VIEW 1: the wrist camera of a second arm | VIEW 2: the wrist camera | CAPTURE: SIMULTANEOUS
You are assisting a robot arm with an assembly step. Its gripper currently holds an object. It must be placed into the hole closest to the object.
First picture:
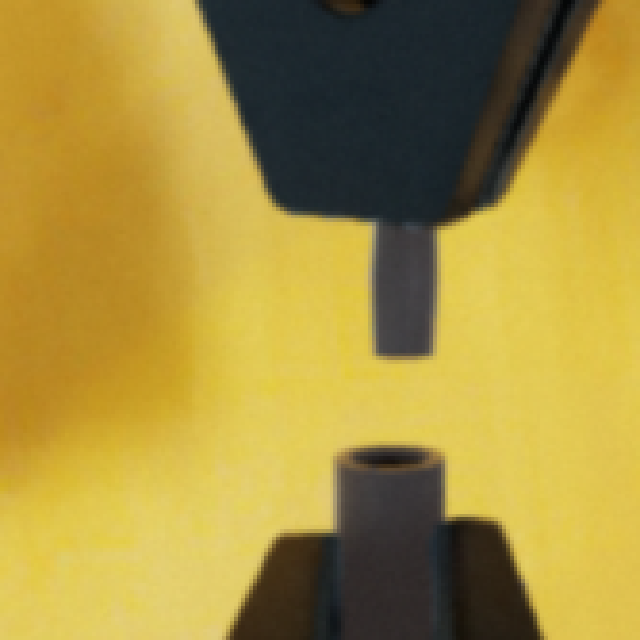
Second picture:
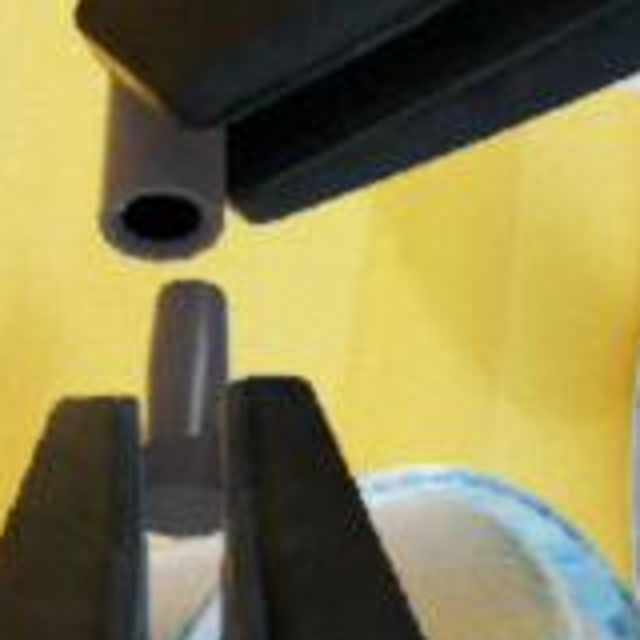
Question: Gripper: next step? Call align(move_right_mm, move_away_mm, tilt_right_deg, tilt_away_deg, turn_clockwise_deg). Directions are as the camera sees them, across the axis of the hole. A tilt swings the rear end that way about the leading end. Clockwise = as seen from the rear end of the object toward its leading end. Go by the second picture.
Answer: align(-2.2, 2.2, 0, -1, 0)
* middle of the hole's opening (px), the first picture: [389, 457]
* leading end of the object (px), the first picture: [403, 355]
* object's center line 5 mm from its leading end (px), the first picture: [404, 287]
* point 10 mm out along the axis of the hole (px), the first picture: [392, 325]
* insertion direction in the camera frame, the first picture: [-0.02, 1.00, -0.07]
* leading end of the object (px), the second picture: [191, 299]
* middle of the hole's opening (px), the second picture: [161, 224]
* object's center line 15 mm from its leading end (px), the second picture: [182, 498]
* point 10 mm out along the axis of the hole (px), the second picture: [154, 340]
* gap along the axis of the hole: 8 mm
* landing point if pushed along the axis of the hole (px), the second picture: [195, 204]
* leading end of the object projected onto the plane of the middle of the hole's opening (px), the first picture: [401, 466]
